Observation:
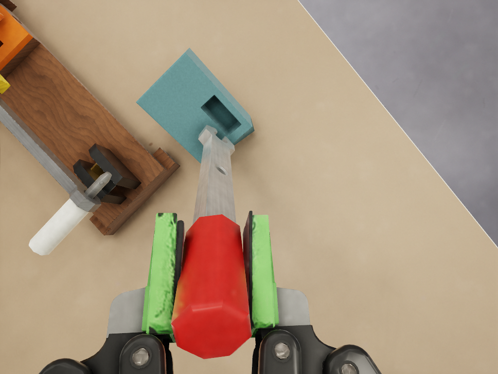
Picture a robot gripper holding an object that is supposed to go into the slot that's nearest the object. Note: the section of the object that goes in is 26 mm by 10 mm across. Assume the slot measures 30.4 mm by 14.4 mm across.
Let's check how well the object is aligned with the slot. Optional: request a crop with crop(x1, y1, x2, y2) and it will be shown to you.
crop(120, 50, 270, 200)
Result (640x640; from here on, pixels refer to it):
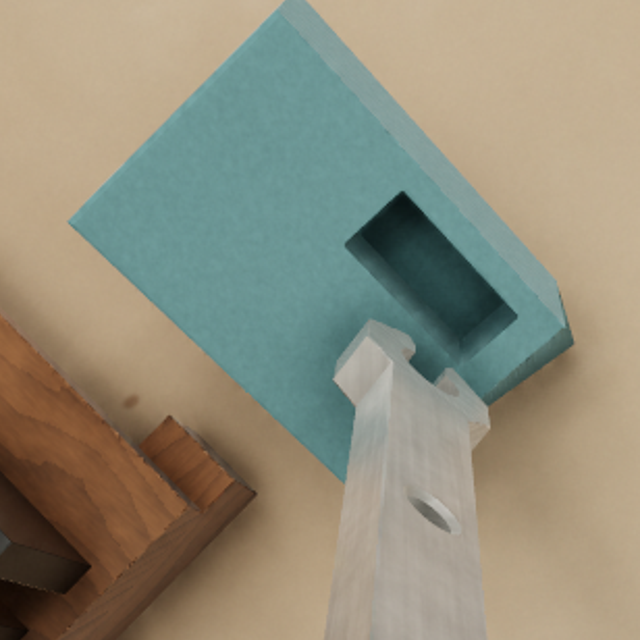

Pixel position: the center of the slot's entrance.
[432, 281]

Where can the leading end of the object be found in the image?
[413, 372]

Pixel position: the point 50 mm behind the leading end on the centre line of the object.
[411, 470]

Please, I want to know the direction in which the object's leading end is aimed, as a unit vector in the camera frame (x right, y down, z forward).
[-0.08, -0.43, 0.90]

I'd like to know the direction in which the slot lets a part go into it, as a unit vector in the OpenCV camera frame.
[-0.05, -0.48, 0.87]

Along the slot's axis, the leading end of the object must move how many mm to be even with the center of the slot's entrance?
4 mm

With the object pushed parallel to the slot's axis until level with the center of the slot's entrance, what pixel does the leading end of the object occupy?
[414, 365]

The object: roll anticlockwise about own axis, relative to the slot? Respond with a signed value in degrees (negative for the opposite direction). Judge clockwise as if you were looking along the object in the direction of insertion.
9.1

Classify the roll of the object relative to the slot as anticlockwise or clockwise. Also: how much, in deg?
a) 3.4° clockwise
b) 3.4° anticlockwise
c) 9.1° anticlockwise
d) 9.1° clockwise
c

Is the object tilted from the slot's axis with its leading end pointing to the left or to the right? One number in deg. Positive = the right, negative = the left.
-1.1

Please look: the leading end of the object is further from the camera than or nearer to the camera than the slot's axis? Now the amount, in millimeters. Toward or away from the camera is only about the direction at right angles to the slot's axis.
further, 16 mm

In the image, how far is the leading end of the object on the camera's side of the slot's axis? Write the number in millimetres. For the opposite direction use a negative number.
-16

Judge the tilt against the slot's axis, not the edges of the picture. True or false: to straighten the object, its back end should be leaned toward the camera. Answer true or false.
false

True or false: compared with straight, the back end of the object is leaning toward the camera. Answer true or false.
true
